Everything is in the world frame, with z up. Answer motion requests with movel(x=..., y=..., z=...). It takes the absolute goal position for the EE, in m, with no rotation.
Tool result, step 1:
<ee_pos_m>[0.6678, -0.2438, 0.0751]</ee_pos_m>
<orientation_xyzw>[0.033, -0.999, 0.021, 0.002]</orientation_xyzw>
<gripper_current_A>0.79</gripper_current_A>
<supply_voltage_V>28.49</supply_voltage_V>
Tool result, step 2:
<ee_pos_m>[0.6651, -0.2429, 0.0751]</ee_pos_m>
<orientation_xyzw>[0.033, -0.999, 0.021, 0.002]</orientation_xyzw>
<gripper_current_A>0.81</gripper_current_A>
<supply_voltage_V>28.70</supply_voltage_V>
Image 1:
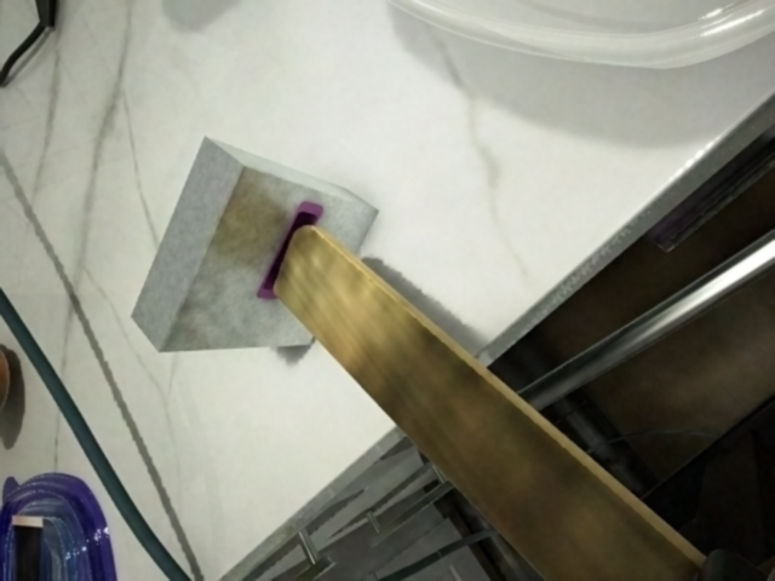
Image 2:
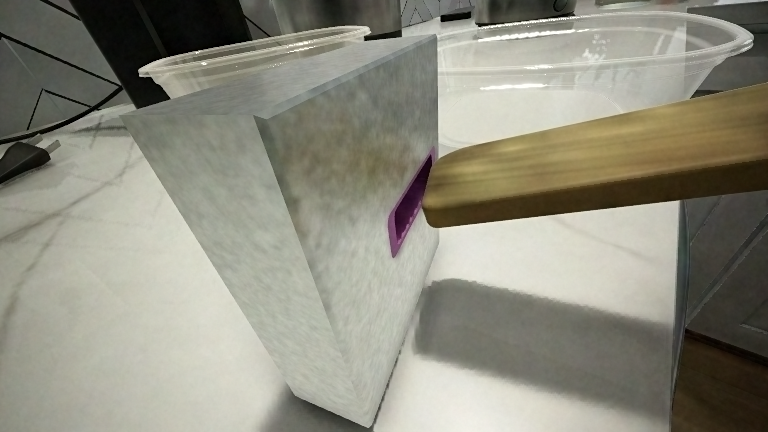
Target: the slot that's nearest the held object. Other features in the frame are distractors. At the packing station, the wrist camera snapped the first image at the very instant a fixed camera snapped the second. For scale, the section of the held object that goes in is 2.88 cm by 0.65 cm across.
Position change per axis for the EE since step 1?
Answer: [-0.0027, 0.0009, 0.0000]
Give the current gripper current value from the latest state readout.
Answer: 0.81 A
